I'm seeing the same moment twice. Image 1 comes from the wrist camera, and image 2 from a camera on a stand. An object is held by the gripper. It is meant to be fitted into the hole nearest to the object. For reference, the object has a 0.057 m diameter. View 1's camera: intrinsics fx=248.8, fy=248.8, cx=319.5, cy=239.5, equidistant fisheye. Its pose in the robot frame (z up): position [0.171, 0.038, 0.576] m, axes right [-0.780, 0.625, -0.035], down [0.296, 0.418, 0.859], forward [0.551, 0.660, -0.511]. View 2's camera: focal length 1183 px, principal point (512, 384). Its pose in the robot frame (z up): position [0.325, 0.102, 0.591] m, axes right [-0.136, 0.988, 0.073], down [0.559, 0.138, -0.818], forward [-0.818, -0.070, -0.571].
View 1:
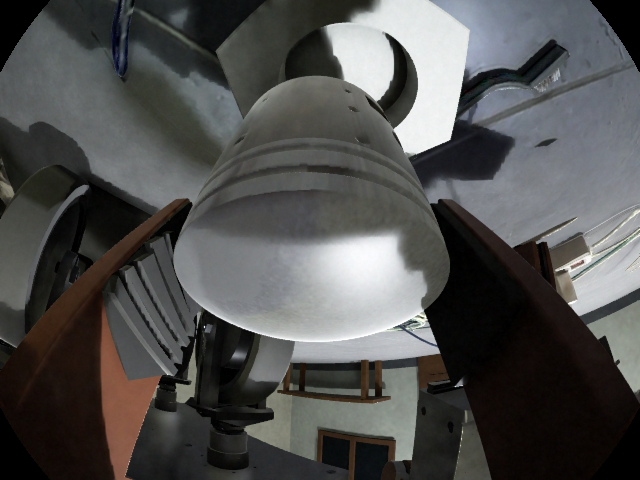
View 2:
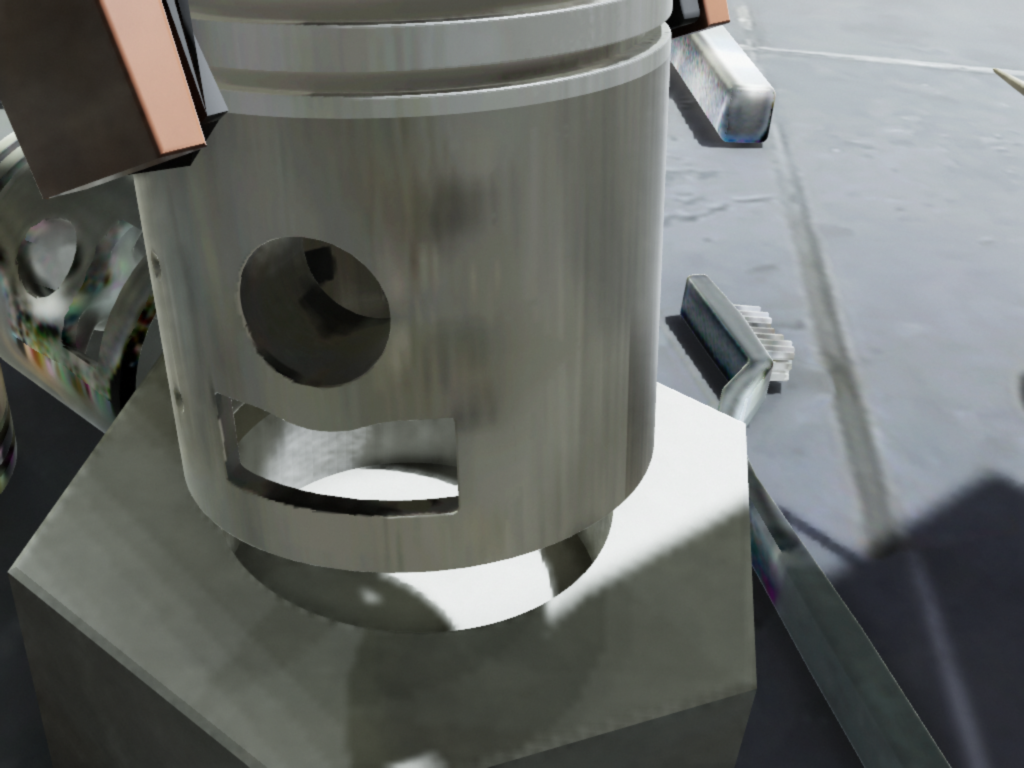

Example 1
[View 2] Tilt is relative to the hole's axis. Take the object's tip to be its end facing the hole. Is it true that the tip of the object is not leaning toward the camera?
No
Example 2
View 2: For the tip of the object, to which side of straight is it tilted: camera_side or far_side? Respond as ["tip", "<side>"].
["tip", "camera_side"]
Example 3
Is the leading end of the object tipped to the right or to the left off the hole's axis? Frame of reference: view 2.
Right
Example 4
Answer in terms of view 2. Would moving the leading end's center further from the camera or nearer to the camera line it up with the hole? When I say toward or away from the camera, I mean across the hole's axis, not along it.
Further
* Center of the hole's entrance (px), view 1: (349, 89)
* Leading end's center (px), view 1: (316, 149)
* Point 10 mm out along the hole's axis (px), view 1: (350, 99)
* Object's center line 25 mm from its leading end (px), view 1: (314, 190)
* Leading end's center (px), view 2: (421, 435)
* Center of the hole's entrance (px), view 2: (418, 486)
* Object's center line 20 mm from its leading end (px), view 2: (412, 285)
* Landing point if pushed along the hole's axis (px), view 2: (416, 577)
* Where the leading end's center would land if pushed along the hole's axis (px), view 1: (318, 116)
